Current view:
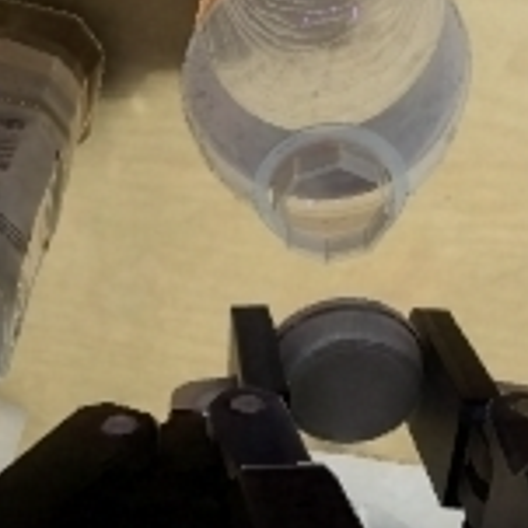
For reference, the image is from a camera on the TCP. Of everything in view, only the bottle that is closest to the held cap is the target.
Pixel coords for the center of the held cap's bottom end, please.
(340, 358)
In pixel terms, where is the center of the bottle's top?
(333, 216)
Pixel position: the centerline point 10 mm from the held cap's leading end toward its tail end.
(348, 390)
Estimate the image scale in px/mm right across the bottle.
5.2
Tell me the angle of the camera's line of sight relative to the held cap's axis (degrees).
35.7°
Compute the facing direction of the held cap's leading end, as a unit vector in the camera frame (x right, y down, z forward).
[0.02, -0.58, 0.81]
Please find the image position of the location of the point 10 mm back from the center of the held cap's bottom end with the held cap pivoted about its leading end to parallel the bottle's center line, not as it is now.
(342, 397)
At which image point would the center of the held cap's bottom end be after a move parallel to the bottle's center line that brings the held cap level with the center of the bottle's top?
(335, 278)
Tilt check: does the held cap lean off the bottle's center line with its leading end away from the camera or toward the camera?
away
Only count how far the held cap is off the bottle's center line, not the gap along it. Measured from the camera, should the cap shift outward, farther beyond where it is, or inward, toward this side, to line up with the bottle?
Inward
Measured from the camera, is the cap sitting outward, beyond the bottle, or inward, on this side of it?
Outward
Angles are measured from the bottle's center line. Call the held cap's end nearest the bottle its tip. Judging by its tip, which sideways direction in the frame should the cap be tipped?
Right
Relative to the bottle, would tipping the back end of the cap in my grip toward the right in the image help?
No
